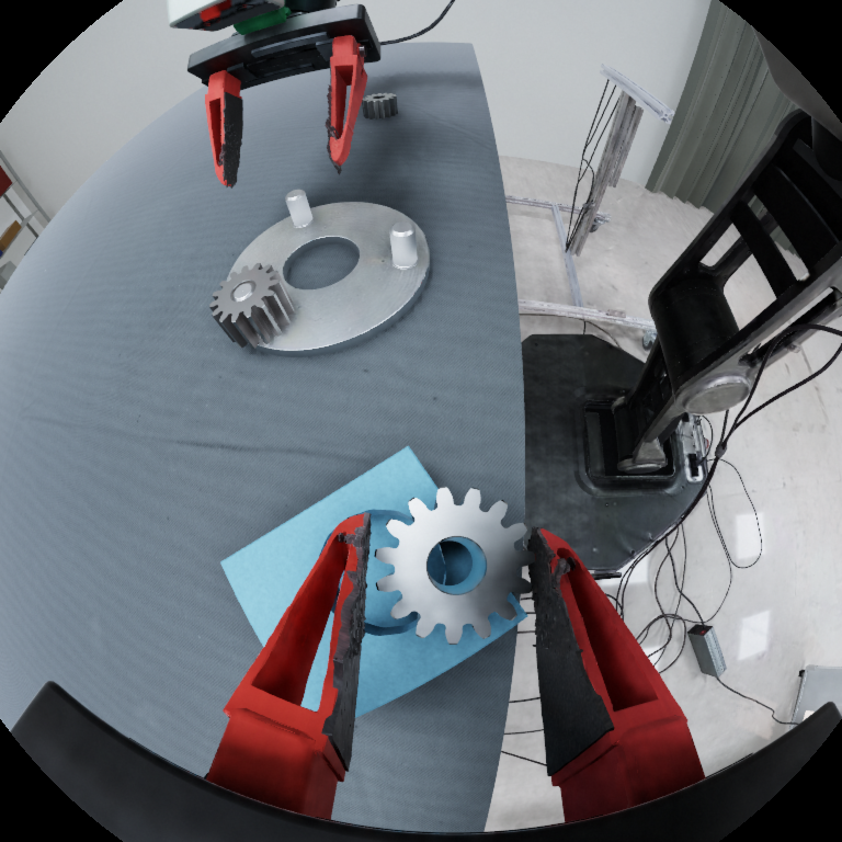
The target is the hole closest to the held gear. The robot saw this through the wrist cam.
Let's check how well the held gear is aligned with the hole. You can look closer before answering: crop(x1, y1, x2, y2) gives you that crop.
crop(280, 340, 660, 720)
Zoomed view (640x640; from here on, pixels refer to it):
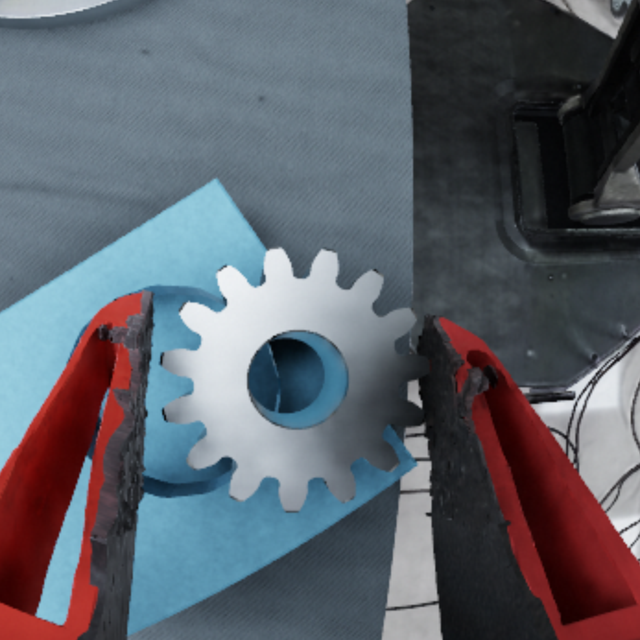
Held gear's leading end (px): (285,375)
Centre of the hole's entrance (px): (169,392)
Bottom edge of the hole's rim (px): (168,498)
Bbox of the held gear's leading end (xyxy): [177, 270, 392, 479]
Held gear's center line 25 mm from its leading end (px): (297,379)
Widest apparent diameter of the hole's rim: 218 px
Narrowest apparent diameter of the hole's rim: 210 px
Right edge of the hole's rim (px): (281,392)
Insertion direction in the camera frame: [0.03, 0.37, 0.93]
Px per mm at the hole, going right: 5.0
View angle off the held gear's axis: 4°
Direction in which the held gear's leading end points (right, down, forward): [0.01, 0.37, 0.93]
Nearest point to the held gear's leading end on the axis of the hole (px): (166,392)
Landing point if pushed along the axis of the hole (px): (285,375)
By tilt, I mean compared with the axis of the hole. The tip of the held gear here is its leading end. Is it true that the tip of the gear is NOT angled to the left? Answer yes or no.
no
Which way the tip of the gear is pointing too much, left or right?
It points too much to the left.
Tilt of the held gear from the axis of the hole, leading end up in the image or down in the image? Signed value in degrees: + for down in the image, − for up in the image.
0
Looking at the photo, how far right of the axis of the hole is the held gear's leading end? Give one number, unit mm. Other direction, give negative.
23.0
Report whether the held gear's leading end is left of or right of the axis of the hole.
Right
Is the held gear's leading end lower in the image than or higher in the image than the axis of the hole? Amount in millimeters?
Higher, 3.5 mm
